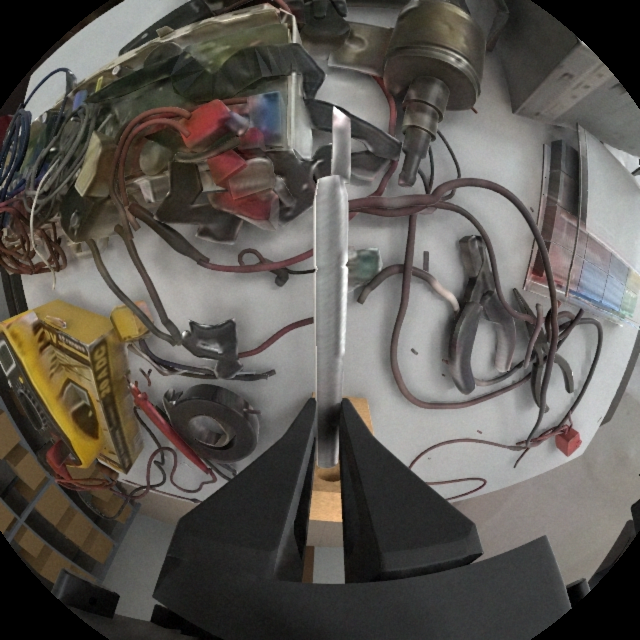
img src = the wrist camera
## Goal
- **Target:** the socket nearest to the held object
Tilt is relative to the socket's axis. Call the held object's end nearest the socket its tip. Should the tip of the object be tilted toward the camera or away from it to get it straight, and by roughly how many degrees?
Toward the camera, 7°
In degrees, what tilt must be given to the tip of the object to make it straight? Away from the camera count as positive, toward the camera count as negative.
-7°
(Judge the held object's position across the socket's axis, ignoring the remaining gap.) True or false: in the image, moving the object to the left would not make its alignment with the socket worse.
False
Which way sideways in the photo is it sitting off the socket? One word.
left
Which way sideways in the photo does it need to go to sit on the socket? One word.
right
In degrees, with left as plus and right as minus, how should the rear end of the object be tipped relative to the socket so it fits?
-7°
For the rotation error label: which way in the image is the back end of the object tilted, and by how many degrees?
Left, 7°
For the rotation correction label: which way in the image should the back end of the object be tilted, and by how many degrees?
Right, 7°
